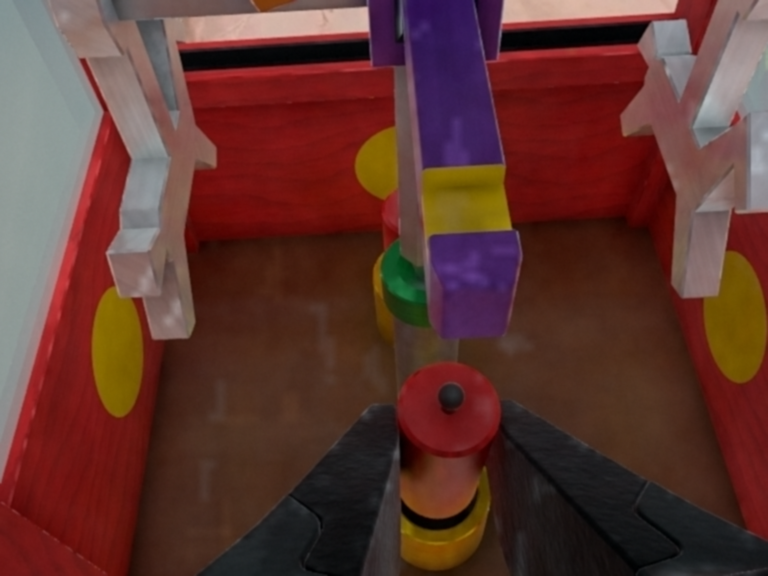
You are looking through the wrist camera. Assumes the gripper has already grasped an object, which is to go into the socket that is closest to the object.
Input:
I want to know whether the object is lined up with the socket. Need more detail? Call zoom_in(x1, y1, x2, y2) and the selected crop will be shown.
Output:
zoom_in(250, 276, 550, 576)
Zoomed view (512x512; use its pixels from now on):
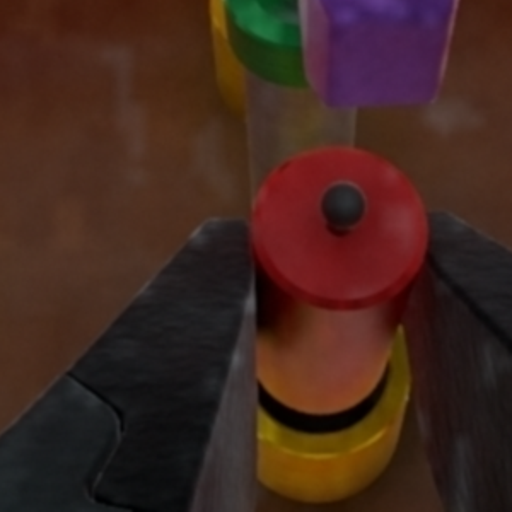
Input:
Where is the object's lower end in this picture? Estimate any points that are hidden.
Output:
(317,345)
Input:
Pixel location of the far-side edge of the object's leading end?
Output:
(320,279)
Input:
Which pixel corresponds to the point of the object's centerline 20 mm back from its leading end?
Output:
(330,275)
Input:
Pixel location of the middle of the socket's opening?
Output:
(316,361)
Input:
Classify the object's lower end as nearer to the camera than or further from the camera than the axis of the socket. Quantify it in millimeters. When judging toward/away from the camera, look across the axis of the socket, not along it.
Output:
0.6 mm nearer
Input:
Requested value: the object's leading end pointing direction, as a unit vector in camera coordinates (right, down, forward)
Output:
[0.01, 0.53, 0.85]
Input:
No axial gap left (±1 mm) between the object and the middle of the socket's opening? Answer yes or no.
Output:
no
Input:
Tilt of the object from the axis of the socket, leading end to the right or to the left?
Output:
left
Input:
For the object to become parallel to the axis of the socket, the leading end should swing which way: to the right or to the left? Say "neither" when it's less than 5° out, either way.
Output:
neither
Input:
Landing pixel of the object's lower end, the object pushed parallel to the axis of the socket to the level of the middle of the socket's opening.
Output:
(316,366)
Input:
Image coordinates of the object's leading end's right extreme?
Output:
(386,350)
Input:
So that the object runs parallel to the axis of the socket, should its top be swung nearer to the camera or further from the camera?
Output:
further
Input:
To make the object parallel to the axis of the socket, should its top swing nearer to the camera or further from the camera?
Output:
further
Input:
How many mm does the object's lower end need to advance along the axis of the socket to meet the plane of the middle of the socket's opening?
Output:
6.4 mm
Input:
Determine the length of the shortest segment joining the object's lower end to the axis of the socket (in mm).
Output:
0.6
